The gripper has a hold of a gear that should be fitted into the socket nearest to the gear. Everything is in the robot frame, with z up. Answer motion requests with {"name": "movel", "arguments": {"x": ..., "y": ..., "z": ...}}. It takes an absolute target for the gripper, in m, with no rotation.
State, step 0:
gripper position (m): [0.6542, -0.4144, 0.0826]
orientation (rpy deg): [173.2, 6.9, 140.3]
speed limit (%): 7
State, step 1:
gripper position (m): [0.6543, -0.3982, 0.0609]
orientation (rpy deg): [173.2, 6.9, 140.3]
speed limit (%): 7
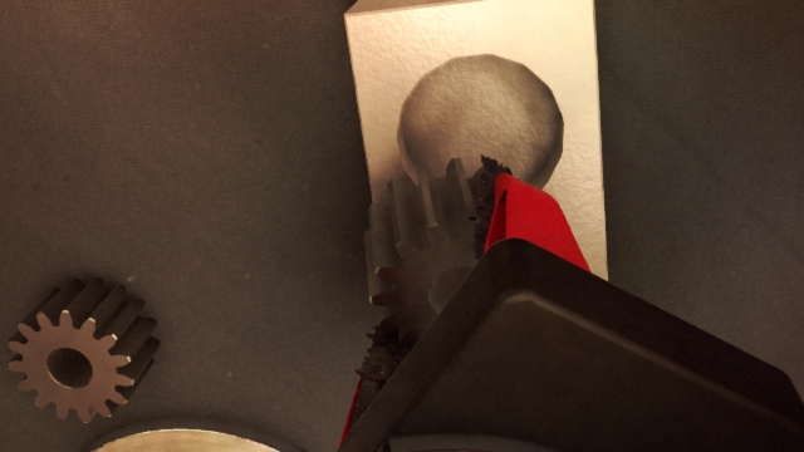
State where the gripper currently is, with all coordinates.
[0.6543, -0.3982, 0.0609]

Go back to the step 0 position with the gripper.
{"name": "movel", "arguments": {"x": 0.6542, "y": -0.4144, "z": 0.0826}}

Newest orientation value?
[173.2, 6.9, 140.3]

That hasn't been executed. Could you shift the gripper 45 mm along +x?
{"name": "movel", "arguments": {"x": 0.6993, "y": -0.3982, "z": 0.0609}}
